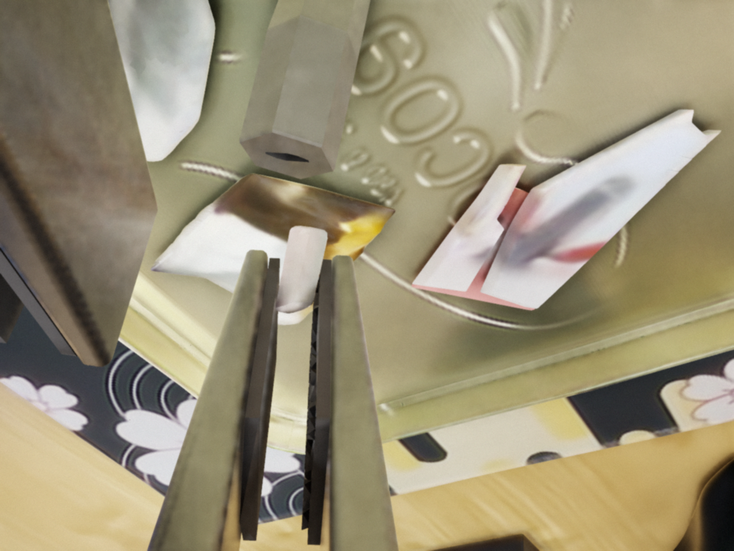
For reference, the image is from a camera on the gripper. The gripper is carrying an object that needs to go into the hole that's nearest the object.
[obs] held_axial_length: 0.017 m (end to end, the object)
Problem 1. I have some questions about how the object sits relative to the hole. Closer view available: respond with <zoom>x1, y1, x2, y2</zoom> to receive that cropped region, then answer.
<zoom>160, 120, 410, 370</zoom>
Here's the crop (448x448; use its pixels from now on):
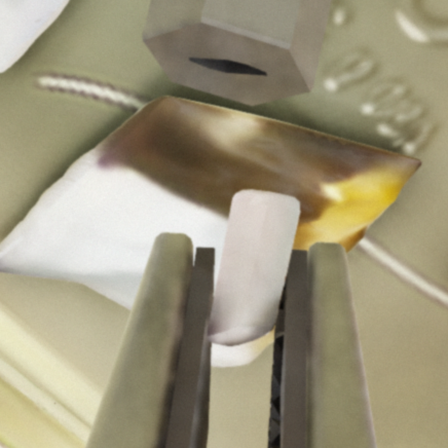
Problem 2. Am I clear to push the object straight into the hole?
No. Swing the object's back end 3° towards the camera, pivoting on its leading end. Shift the object 7.0 mm left and 2.9 mm towards the camera. Then slide it straight in.
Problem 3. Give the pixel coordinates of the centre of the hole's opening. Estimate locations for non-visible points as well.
(227, 66)
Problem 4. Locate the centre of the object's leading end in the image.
(269, 191)
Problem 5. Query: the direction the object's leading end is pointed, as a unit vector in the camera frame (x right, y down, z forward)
[0.18, -0.95, 0.25]
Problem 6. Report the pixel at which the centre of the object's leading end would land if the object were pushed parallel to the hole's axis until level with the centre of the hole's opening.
(290, 93)
